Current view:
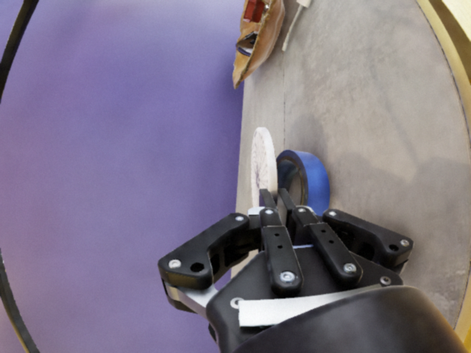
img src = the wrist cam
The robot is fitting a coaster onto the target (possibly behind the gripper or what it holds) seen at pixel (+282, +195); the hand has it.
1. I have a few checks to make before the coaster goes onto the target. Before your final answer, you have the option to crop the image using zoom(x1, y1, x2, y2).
zoom(180, 70, 370, 260)
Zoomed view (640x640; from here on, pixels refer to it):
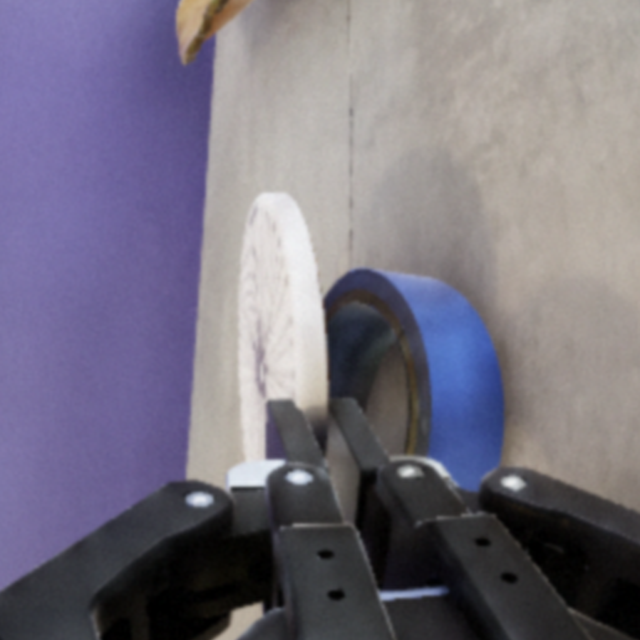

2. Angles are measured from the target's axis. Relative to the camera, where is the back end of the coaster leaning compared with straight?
Away from the camera

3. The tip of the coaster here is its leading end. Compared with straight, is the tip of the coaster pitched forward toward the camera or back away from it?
The tip is pitched forward toward the camera.

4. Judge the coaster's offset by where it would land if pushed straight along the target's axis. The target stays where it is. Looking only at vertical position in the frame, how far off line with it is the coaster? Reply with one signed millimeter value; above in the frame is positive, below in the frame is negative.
+13 mm

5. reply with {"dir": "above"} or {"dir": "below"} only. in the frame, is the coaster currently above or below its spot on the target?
{"dir": "above"}

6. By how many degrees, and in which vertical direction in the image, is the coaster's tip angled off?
8° up

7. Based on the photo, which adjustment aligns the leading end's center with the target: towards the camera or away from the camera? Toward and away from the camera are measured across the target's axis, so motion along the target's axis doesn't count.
away

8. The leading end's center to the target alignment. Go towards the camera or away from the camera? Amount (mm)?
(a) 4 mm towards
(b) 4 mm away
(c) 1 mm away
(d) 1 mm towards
b

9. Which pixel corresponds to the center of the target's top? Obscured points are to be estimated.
(343, 421)

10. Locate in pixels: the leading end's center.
(287, 371)

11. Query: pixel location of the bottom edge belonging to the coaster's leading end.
(291, 546)

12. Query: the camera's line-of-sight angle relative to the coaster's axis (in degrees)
79

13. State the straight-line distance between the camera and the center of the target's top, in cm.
22.6 cm

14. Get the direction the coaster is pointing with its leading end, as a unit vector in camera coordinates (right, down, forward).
[1.00, -0.03, 0.06]

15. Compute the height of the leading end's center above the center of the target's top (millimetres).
22

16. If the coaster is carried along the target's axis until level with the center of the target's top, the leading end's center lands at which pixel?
(354, 378)
